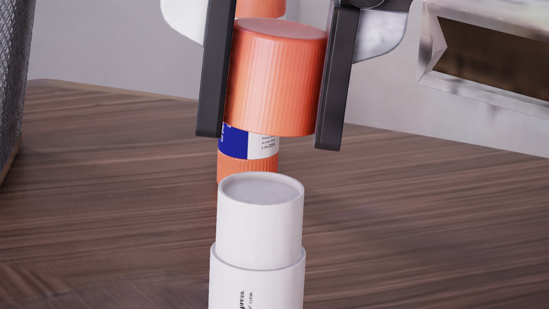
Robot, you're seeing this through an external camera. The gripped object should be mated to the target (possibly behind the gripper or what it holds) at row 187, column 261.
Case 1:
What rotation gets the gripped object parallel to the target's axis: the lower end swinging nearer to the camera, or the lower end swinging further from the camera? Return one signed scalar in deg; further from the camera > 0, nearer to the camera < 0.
6
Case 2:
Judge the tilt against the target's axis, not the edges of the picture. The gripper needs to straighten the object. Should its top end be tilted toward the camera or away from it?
toward
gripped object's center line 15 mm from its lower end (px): (275, 67)
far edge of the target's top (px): (262, 171)
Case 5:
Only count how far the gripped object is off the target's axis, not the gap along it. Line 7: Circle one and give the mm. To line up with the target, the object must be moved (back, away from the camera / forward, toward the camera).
Back, away from the camera, 9.5 mm
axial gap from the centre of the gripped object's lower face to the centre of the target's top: 22.8 mm
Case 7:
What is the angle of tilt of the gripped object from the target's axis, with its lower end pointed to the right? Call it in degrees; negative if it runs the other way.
-5
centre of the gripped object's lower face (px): (267, 122)
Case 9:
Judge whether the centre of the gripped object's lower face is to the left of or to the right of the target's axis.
right
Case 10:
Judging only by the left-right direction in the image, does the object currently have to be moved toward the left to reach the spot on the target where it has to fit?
Yes
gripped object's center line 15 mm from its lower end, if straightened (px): (270, 68)
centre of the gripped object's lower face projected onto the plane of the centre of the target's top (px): (263, 201)
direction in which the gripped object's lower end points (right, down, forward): [-0.14, 0.95, 0.27]
